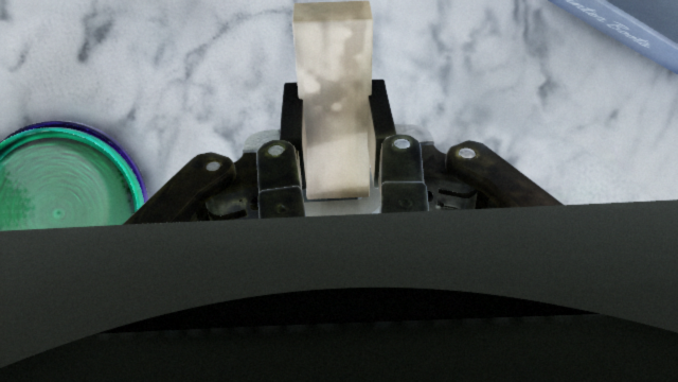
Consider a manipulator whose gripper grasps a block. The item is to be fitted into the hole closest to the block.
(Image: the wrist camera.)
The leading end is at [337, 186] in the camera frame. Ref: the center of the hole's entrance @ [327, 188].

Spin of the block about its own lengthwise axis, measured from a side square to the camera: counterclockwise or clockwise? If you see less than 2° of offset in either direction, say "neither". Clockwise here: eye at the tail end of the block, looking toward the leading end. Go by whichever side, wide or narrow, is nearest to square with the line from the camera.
neither

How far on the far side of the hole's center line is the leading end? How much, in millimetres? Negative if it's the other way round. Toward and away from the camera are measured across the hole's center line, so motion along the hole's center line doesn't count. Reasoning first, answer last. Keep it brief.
Leading end at [337, 186], hole at [327, 188]
Gap along the axis ≈ 1.2 mm
Pushed straight in, it lands at [337, 189]
Its miss has a component of 0.6 px towards the camera
Scale that way ≈ 1.44 px/mm
Offset = 0.6 / 1.44 = 0.4 mm
So: -0.4

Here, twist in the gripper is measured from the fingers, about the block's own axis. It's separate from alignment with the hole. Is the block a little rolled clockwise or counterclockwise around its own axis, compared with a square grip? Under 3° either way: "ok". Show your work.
Across its leading end, its midline runs from [307, 187] to [368, 185]
Square in the fingers, that would run from [307, 188] to [368, 185]
So it's rolled about 1° clockwise
So: ok

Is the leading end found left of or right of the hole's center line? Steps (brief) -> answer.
Leading end at [337, 186], hole at [327, 188]
Gap along the axis ≈ 1.2 mm
Pushed straight in, it lands at [337, 189]
Its miss has a component of 9.7 px right
Scale that way ≈ 2.41 px/mm
Offset = 9.7 / 2.41 = 4.0 mm
So: Right

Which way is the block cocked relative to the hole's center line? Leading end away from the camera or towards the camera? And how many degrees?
5° away

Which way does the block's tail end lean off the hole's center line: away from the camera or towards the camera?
Towards

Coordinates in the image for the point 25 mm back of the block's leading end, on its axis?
[336, 137]

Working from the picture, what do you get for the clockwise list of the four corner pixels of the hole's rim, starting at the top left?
[295, 179], [358, 175], [361, 199], [295, 202]

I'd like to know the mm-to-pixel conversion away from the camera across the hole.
1.4

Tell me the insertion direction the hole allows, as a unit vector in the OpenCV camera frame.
[0.02, 0.80, 0.60]

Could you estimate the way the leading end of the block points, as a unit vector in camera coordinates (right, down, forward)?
[0.02, 0.74, 0.67]
